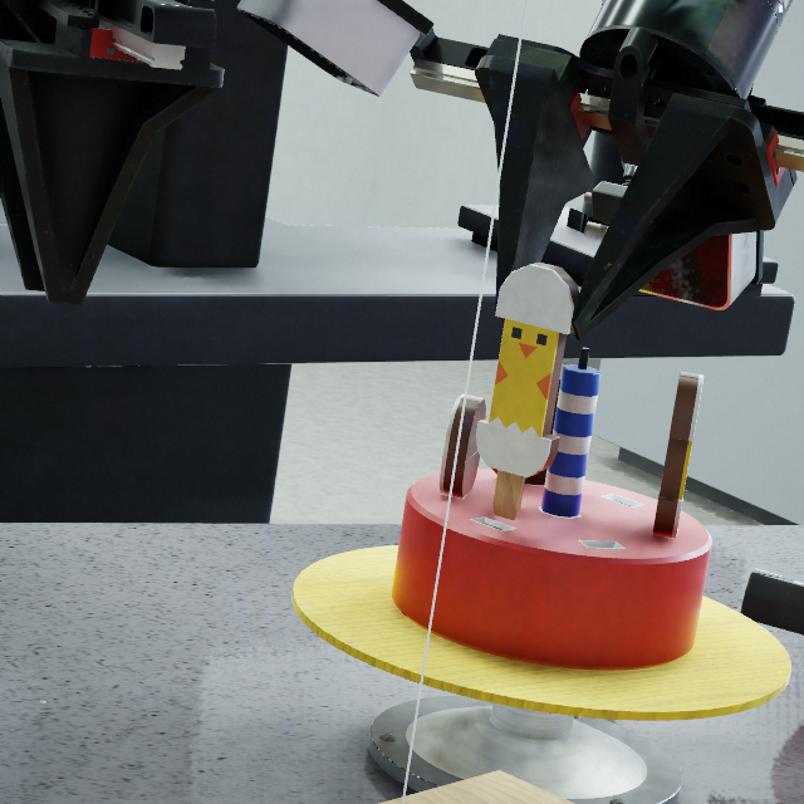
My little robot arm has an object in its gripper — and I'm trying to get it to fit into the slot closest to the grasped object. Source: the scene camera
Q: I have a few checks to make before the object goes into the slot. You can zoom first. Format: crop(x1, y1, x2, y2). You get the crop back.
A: crop(440, 430, 580, 570)
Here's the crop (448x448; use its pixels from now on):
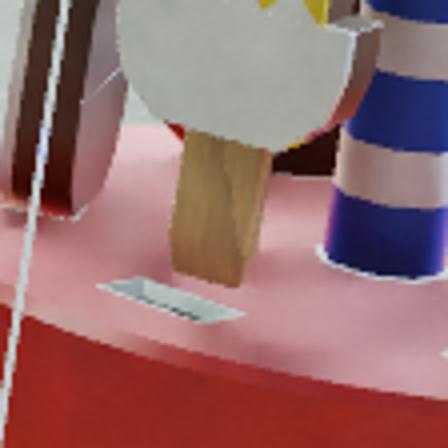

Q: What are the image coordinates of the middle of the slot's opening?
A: (171, 300)

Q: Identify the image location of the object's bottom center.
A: (206, 280)

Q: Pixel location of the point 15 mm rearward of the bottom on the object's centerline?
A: (229, 139)

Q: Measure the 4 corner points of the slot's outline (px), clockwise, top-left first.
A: (109, 287), (144, 281), (233, 313), (198, 319)

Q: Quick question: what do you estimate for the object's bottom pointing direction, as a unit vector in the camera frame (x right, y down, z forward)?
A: [-0.15, 0.96, 0.23]

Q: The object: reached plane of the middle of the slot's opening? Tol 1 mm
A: no

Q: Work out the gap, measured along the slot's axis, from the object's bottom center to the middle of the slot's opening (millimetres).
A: 4

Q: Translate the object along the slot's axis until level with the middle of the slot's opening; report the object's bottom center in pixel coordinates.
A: (200, 318)

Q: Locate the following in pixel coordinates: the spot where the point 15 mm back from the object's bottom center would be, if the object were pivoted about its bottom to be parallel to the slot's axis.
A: (229, 139)

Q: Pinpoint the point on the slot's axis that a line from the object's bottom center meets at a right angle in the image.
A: (177, 262)

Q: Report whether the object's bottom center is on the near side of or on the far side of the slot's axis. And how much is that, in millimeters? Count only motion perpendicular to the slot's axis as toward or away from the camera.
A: 5 mm to the near side

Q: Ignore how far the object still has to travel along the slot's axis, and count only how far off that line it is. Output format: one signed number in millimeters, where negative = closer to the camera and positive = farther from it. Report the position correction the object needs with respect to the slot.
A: 5

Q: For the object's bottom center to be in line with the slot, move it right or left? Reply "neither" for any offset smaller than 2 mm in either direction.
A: left

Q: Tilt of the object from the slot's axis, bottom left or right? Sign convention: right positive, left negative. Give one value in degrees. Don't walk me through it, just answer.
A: 0
